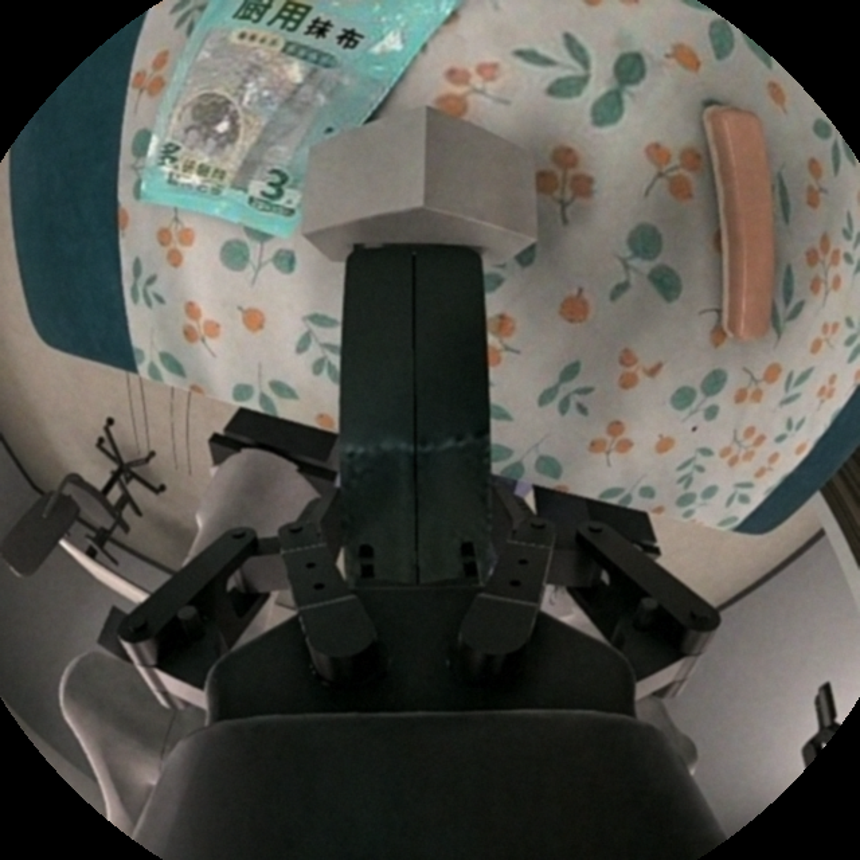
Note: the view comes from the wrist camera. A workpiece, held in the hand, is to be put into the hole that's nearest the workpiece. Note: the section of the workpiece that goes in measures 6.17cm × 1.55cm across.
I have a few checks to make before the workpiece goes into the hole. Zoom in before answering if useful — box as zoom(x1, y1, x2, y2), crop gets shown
zoom(180, 220, 640, 680)
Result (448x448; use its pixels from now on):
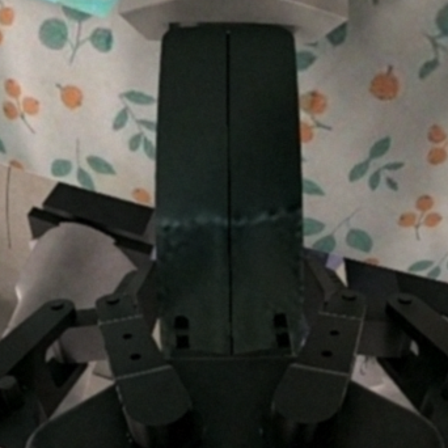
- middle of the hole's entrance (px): (232, 27)
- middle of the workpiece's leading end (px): (228, 33)
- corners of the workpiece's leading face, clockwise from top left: (168, 27), (288, 27), (283, 42), (172, 43)
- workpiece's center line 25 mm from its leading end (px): (228, 79)
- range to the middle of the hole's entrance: 17.3 cm
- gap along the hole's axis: 3.7 mm
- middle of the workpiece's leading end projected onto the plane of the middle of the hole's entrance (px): (228, 26)

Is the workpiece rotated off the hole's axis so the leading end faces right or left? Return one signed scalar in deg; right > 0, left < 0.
-1

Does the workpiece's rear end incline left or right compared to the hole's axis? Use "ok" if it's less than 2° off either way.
ok

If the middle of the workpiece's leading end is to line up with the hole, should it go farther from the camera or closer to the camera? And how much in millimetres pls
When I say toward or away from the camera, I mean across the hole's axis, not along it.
Can't tell exactly from this view: probably between 3.0 mm closer and 9.0 mm farther. I'd look again from closer, or from another side.

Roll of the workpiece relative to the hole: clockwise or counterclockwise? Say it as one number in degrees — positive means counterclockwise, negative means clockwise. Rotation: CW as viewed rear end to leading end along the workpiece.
1

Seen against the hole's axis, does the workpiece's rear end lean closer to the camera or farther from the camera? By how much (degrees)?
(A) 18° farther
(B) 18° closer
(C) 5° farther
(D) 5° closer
B

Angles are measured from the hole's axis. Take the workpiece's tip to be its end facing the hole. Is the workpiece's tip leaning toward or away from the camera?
It's leaning away from the camera.
